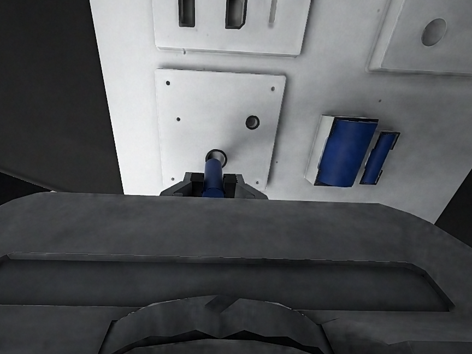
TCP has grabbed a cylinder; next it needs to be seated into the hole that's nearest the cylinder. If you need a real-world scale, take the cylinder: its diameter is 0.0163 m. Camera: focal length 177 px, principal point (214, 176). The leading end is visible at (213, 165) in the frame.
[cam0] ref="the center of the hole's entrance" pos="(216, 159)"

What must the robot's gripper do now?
Swing the cylinder's tail end 7° toward the camera, pivoting on its leading end. Move the cylinder 3 mm right and 3 mm toward the camera. Then guide it straight in.
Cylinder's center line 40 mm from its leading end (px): (213, 189)
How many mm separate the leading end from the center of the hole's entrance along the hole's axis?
Can't tell exactly at this size: probably 0 to 19 mm. A closer look would help.
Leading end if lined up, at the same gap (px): (216, 163)
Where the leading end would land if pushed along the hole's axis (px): (213, 162)
